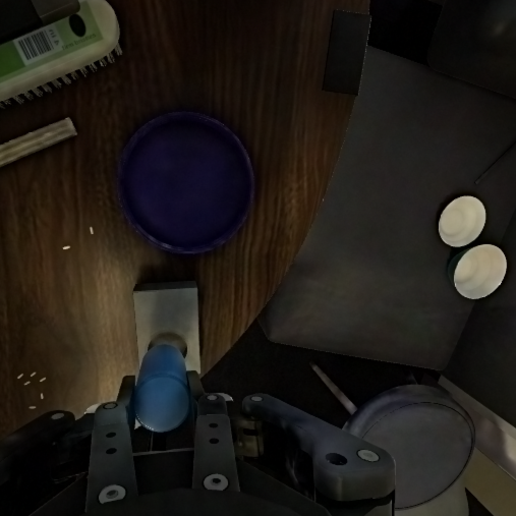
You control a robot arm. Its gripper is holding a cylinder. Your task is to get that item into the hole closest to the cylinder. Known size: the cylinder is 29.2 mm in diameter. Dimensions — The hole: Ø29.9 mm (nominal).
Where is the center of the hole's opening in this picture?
(167, 350)

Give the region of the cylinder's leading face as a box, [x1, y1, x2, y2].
[141, 343, 184, 386]

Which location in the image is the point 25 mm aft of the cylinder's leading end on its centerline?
(163, 378)

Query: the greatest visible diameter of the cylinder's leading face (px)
44

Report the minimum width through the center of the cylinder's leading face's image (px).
42

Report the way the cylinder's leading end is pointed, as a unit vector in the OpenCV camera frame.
[-0.13, -0.02, 0.99]

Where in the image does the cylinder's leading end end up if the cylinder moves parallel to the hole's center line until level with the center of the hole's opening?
(164, 347)

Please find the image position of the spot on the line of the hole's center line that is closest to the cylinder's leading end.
(167, 368)

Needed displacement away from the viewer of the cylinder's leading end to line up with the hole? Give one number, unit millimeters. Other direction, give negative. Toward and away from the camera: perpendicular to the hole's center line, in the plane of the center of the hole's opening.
2.3

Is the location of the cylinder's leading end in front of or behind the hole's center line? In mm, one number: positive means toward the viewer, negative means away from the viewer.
2.3

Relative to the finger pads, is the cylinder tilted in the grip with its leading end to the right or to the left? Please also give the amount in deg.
2° right

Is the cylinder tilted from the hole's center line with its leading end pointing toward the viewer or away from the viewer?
Away
